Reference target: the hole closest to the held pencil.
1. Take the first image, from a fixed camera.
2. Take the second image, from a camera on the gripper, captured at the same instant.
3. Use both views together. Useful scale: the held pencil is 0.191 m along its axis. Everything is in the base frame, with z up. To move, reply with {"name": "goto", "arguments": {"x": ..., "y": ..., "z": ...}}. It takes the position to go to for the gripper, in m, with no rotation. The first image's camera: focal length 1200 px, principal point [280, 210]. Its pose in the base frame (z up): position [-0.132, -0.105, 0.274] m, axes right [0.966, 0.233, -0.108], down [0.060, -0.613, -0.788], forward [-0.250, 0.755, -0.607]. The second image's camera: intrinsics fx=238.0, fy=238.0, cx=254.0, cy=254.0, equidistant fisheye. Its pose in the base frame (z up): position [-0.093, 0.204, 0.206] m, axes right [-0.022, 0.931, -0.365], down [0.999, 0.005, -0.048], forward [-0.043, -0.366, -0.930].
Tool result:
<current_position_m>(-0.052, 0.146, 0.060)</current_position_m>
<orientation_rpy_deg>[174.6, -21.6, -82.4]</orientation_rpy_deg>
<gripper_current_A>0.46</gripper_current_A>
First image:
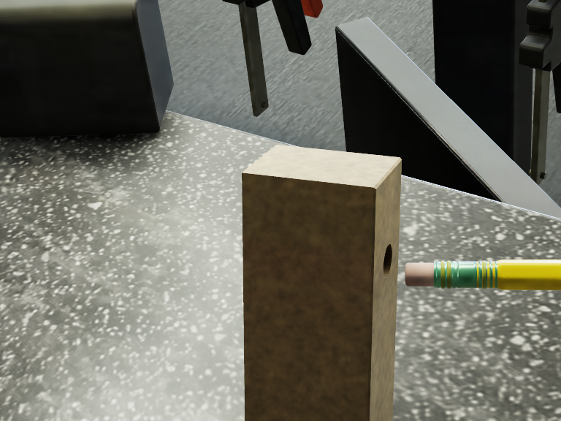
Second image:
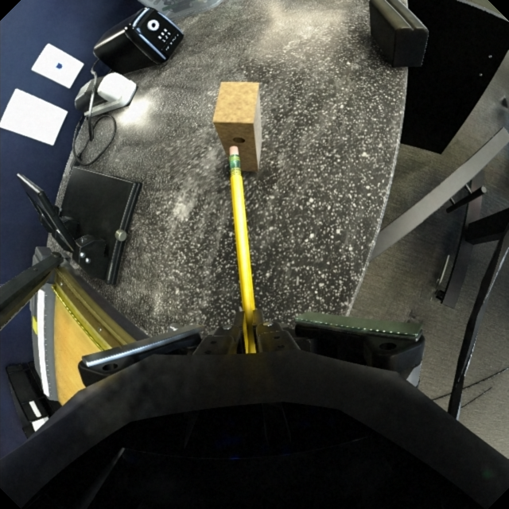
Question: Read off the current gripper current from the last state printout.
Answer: 0.46 A
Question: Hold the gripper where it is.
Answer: {"name": "goto", "arguments": {"x": -0.052, "y": 0.146, "z": 0.060}}
